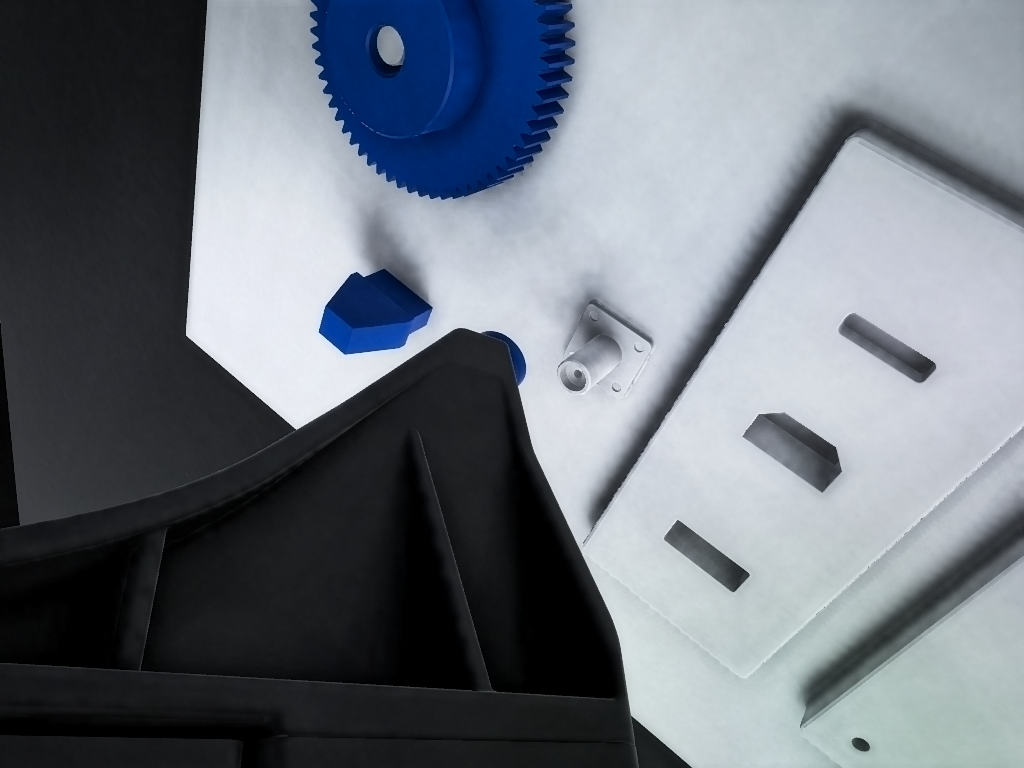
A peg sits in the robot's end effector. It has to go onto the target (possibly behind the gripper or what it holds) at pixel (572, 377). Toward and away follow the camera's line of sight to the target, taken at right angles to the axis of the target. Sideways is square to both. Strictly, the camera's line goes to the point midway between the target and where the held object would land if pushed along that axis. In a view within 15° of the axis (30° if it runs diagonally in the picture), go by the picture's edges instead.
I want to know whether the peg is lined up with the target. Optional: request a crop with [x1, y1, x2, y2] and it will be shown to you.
[420, 220, 640, 440]
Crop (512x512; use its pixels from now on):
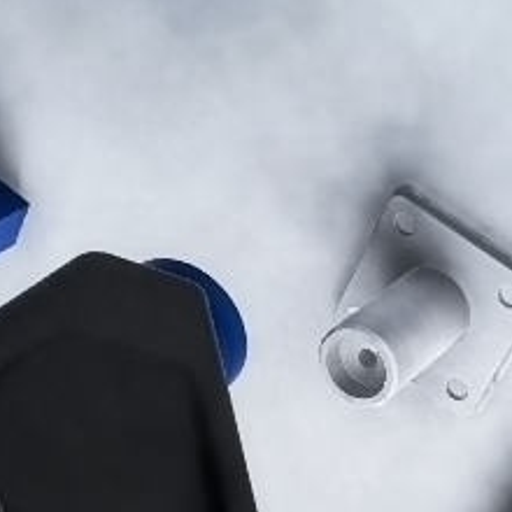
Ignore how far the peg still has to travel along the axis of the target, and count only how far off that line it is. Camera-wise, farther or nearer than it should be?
Farther
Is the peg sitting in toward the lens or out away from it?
out
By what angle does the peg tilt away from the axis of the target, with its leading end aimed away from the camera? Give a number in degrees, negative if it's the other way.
0.6
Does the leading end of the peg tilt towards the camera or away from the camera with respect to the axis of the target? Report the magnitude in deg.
Away, 0.6 deg
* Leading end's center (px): [183, 325]
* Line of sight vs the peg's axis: 41.9 deg
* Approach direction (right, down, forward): [0.55, -0.40, 0.73]
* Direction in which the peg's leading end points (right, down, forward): [0.49, -0.46, 0.74]
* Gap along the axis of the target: 5.0 mm
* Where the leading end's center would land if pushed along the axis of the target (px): [212, 305]
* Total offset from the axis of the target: 15.9 mm
